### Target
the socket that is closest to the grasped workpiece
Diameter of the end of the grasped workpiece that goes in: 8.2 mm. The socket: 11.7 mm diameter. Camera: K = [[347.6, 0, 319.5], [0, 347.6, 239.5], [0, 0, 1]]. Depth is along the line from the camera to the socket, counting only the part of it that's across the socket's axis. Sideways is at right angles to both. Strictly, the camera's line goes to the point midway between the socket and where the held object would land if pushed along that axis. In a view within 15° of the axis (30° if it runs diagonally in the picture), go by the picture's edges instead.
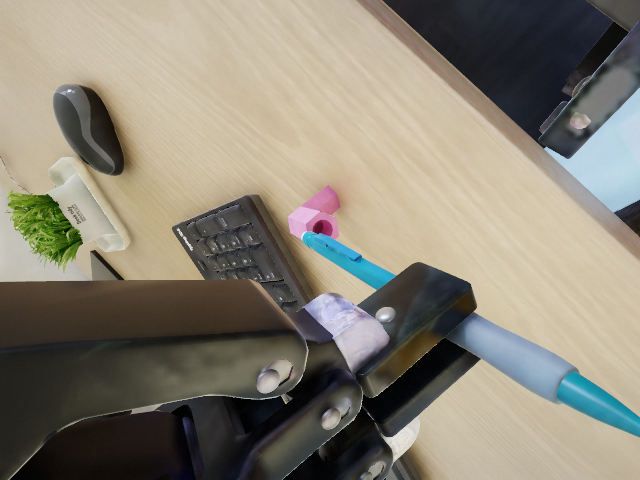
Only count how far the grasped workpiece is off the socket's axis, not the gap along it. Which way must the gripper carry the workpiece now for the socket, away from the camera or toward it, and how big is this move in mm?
Away from the camera, 7.6 mm.
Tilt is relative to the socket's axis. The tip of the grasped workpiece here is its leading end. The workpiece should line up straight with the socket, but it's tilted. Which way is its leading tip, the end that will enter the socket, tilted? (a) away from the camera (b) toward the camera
b
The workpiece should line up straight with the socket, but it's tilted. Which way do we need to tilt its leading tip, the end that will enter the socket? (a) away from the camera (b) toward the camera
a
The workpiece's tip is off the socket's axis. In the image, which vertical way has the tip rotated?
Up
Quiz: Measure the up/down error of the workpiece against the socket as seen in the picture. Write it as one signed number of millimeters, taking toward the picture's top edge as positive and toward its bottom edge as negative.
-6.9 mm
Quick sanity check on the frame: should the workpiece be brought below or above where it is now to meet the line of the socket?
Above
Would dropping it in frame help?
No
